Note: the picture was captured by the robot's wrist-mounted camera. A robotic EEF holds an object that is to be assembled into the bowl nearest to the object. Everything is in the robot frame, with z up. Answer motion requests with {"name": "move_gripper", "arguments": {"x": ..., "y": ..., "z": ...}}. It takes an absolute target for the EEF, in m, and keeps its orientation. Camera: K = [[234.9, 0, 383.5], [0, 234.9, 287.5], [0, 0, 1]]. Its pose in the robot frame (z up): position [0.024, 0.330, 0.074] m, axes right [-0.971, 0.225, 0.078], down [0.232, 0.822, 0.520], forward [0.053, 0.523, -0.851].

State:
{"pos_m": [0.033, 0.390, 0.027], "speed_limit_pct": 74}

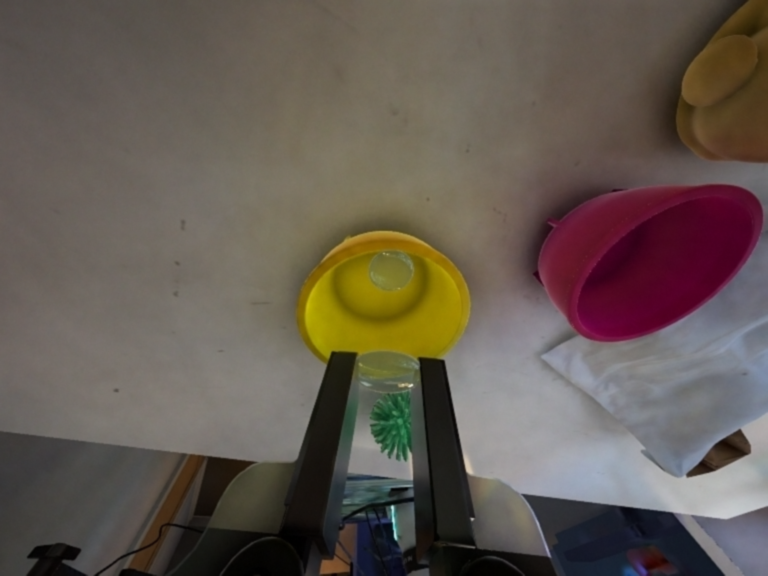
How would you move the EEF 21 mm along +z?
{"name": "move_gripper", "arguments": {"x": 0.033, "y": 0.390, "z": 0.048}}
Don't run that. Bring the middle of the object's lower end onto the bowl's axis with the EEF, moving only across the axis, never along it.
{"name": "move_gripper", "arguments": {"x": 0.032, "y": 0.388, "z": 0.027}}
